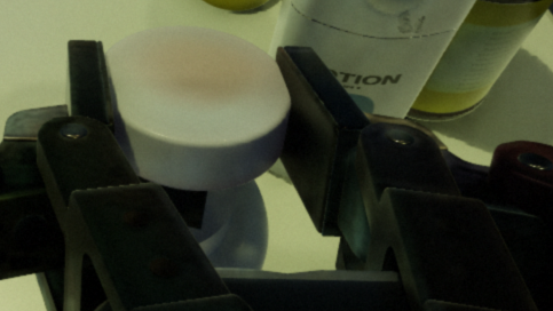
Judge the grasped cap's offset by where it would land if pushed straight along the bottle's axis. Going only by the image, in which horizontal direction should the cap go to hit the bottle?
Leftward

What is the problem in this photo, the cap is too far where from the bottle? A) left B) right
B

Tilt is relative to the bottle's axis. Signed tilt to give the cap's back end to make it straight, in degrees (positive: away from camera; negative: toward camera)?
-21°
